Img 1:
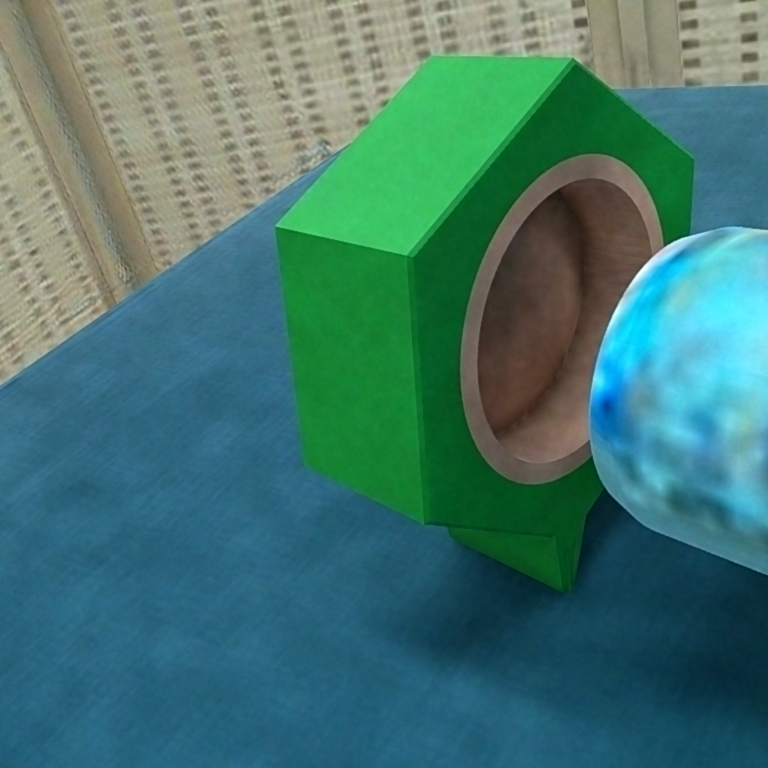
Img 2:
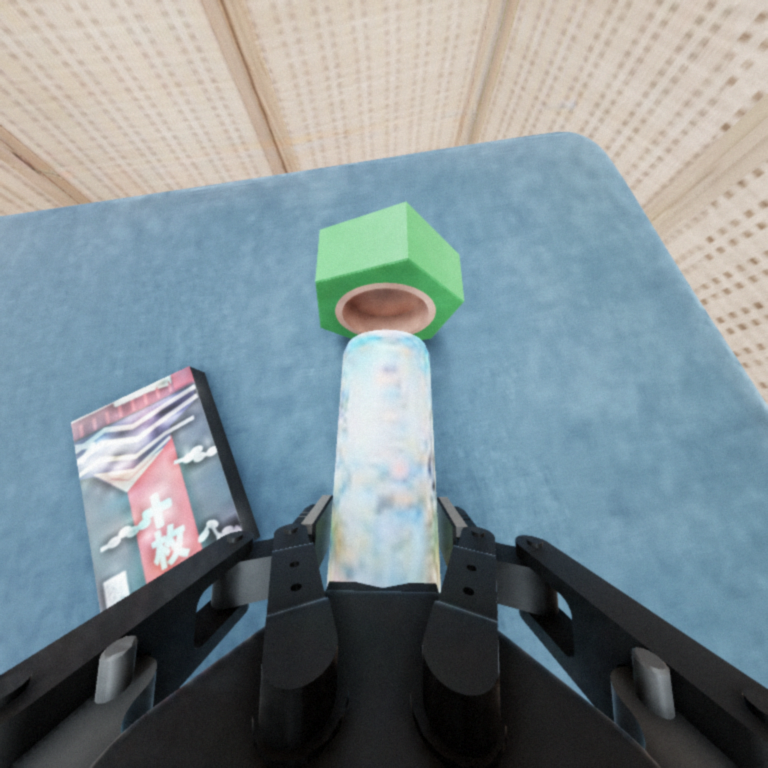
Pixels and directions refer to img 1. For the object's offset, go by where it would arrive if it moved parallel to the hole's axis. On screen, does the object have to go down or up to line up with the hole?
Up
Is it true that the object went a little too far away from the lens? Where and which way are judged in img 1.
Yes
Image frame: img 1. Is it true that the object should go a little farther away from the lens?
No
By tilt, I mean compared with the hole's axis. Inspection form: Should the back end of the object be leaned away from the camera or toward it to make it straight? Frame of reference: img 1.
The back end should be leaned 1.9° away from the camera.
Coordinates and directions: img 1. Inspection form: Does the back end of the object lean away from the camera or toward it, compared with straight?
The back end leans 1.9° toward the camera.
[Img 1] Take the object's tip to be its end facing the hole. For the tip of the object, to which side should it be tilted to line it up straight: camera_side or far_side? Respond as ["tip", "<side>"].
["tip", "camera_side"]
